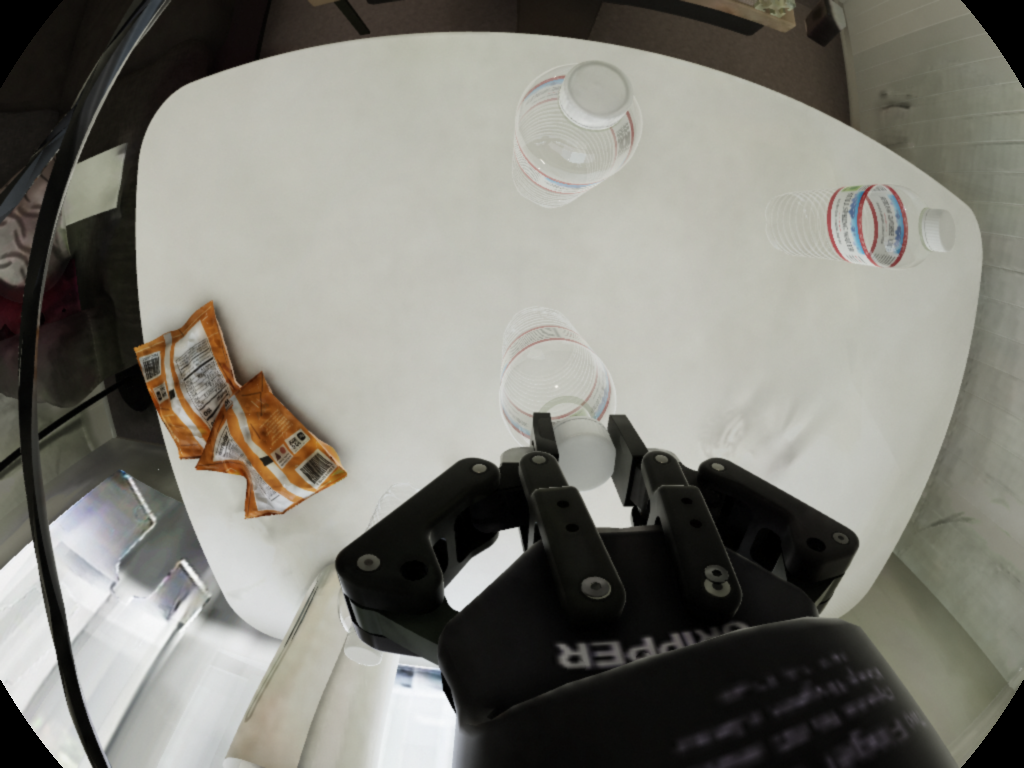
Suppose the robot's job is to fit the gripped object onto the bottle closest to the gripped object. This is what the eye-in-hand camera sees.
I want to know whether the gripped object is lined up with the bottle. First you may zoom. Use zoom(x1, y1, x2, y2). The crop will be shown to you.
zoom(500, 350, 660, 510)
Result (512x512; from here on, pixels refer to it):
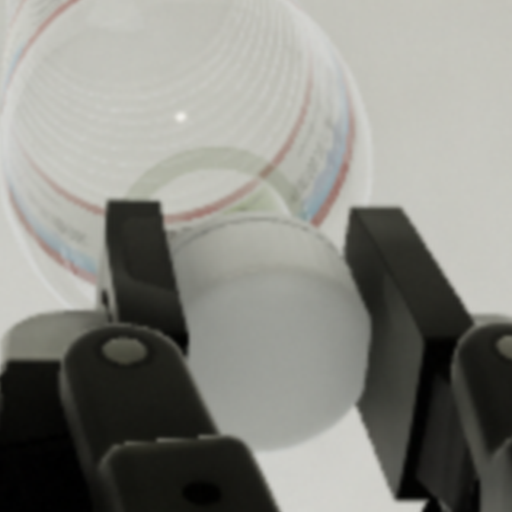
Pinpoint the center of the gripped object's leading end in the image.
(247,308)
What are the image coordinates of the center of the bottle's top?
(211,245)
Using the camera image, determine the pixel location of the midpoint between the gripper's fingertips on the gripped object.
(247,268)
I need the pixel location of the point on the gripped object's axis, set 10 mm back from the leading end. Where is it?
(259,345)
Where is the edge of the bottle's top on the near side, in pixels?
(181,155)
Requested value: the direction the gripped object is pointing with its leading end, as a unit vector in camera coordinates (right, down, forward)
[-0.01, -0.33, 0.95]
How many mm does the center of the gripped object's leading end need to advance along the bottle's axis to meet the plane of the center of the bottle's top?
22 mm
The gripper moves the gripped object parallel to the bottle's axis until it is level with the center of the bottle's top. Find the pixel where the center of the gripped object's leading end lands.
(223,239)
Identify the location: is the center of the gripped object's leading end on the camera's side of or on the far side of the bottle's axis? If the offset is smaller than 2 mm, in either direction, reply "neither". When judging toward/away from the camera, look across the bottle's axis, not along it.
neither
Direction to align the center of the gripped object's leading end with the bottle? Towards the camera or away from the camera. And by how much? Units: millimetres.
0 mm
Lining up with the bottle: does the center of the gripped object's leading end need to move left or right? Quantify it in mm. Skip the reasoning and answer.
2 mm left
